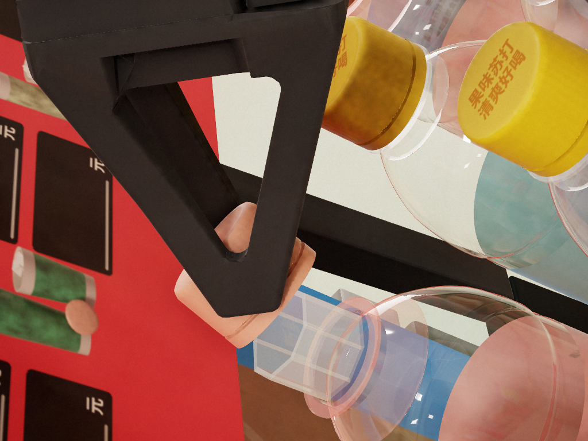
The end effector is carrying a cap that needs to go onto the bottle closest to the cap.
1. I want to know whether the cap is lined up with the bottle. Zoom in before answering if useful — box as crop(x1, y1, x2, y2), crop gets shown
crop(160, 160, 420, 420)
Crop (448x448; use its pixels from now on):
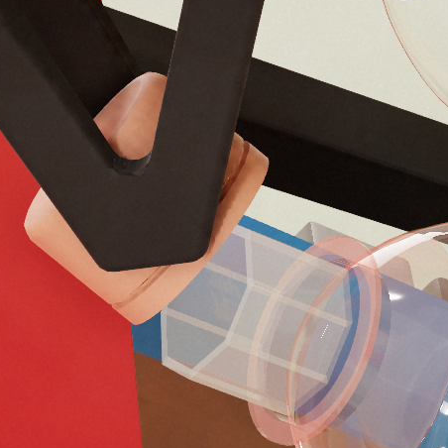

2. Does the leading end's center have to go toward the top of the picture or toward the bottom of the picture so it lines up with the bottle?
Down

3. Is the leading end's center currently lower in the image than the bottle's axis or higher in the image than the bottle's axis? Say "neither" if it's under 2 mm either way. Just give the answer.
Higher

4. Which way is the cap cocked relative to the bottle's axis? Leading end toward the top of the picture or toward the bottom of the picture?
Down

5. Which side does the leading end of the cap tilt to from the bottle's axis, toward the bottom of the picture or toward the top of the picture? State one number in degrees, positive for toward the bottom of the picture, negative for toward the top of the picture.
17.1

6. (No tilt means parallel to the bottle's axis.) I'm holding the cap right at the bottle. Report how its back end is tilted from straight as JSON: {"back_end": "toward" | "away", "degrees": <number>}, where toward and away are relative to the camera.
{"back_end": "away", "degrees": 16.2}

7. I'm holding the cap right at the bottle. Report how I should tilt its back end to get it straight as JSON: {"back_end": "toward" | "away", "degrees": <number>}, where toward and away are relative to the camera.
{"back_end": "toward", "degrees": 16.2}

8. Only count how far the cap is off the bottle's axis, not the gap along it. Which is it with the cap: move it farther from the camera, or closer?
Move it farther from the camera, 7.0 mm.

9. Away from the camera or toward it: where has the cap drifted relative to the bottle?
Toward it

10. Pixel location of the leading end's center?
(199, 240)

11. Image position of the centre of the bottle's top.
(205, 298)

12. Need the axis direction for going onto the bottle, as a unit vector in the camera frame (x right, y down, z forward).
[0.82, 0.35, 0.46]

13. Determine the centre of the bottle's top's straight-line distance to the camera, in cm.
41.9 cm

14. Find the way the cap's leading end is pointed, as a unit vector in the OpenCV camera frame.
[0.76, 0.63, 0.17]

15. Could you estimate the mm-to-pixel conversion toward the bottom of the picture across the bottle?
7.1

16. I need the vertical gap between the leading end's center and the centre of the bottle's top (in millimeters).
8.0 mm

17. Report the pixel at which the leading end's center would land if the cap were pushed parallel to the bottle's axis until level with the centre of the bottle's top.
(246, 258)

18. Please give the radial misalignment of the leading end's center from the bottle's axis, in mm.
10.1 mm
